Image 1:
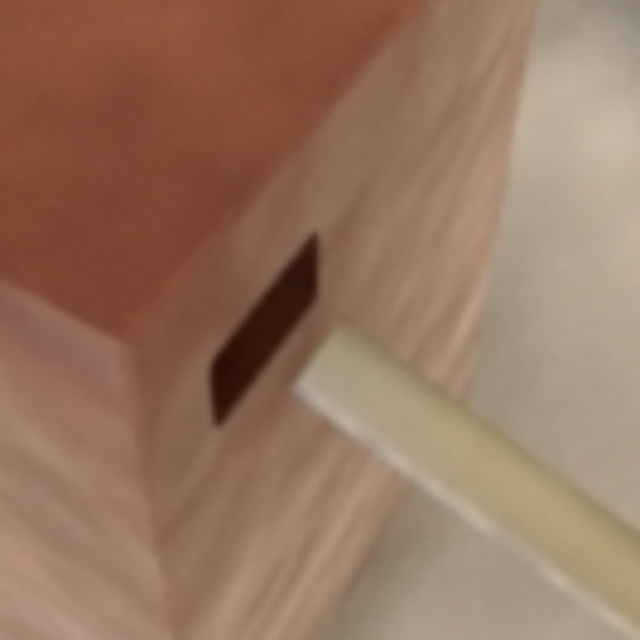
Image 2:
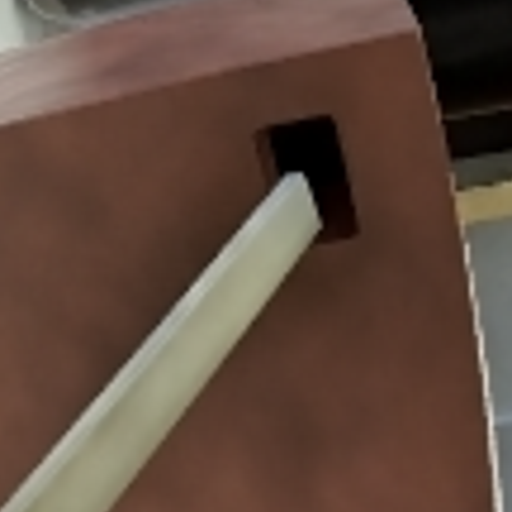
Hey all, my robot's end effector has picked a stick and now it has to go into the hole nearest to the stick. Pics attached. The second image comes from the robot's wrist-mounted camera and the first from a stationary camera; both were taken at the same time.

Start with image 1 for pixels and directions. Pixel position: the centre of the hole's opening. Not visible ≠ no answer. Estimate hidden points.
(267, 328)
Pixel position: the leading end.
(314, 351)
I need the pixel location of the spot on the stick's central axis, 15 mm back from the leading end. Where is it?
(521, 488)
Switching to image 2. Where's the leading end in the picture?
(303, 200)
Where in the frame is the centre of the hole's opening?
(307, 183)
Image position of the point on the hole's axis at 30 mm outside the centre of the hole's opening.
(312, 340)
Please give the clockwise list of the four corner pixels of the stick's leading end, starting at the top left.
(283, 174), (303, 171), (323, 226), (303, 229)
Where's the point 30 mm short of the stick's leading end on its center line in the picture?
(166, 401)
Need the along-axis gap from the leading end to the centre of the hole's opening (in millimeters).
3 mm
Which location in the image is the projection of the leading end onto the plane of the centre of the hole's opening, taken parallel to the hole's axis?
(303, 188)
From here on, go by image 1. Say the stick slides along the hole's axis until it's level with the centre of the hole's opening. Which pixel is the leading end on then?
(270, 329)
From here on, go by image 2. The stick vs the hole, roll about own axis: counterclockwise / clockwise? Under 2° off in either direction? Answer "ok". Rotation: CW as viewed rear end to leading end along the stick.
counterclockwise
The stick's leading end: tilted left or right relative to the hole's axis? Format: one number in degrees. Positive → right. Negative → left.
+19
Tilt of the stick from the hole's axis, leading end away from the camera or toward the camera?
toward
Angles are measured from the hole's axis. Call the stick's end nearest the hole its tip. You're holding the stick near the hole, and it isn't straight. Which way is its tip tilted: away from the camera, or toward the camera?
toward
